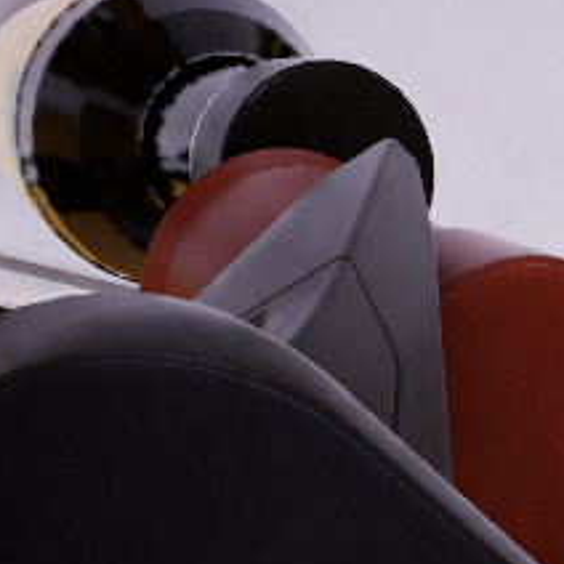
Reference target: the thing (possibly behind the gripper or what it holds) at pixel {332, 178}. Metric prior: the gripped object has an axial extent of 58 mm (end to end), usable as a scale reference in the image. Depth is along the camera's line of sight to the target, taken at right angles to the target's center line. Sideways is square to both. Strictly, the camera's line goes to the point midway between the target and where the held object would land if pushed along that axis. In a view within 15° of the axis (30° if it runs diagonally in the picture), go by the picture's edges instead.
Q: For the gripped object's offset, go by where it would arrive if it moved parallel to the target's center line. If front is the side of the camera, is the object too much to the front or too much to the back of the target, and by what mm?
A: Too much to the front, 2 mm.
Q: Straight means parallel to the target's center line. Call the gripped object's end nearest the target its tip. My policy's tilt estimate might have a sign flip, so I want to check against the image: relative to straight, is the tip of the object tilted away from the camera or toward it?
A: The tip is tilted toward the camera.
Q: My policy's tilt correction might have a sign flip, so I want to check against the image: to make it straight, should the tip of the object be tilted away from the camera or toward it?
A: The tip should be tilted away from the camera.
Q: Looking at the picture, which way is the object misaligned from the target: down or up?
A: Down
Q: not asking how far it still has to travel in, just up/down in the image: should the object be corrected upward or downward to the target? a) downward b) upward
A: b
